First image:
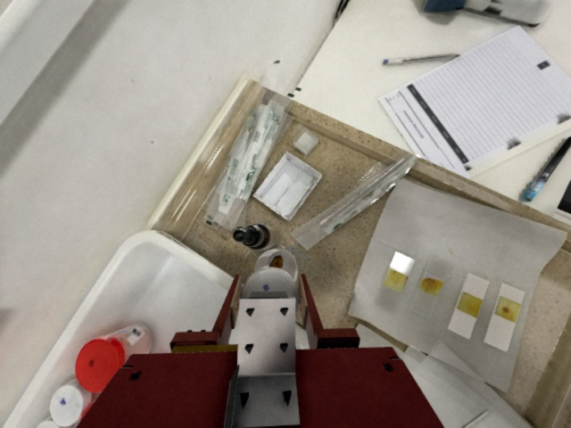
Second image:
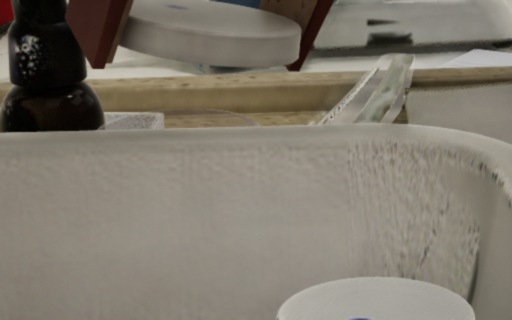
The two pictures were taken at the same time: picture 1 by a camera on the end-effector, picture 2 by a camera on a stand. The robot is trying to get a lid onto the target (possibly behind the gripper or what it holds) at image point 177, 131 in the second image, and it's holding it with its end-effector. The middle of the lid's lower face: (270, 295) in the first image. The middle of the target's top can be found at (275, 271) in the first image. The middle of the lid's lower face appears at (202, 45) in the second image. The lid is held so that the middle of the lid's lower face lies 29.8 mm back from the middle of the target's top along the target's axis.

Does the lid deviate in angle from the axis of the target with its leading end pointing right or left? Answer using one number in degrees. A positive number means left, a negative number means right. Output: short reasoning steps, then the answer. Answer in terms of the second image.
Leading end at (202, 45)
10 mm back along its center line: (206, 10)
If it were straight, that would be at (200, 10)
The difference has a component of 5.8 px right
At about 3.61 px/mm, that's 5.8 / 3.61 = 1.6 mm
Its rear end leans asin(1.6 / 10) = 9° that way, so its leading end points left
Final answer: 9

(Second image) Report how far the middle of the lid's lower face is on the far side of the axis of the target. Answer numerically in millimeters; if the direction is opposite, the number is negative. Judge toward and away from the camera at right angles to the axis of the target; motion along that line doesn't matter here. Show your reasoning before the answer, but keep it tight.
The second image: leading end at (202, 45), target at (177, 131)
The first image: leading end at (270, 295), target at (275, 271)
Let g be the gap along the axis, d the offset away from the second image's camera, and s the offset to the right in the second image
s ≈ 8.3 mm
In the second image it looks 23.6 mm out along the axis: 0.96 g + 0.29 d = 23.6
In the first image it looks 19.1 mm out along the axis: 0.22 g - 0.92 d - 0.32 s = 19.1
Solving: g = 29.6 mm, d = -16.6 mm
Final answer: -16.6

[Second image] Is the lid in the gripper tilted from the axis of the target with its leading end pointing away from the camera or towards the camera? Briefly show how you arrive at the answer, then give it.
If it were straight, the lid would be seen about 76° from end-on
It's seen about 80° from end-on
Its rear end leans 80 - 76 = 4° away from the camera, so its leading end points towards the camera
Final answer: towards
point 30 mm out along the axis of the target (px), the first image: (270, 275)
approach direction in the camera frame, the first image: [0.11, 0.15, 0.98]
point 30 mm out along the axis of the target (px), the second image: (172, 32)
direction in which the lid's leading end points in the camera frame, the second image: [-0.13, 0.96, 0.24]
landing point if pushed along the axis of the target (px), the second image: (206, 147)
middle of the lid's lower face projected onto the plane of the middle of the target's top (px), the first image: (275, 288)

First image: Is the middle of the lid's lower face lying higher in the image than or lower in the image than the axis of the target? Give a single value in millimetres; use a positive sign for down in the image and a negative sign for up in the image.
18.6

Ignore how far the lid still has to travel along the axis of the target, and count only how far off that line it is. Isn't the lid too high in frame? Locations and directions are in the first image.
No
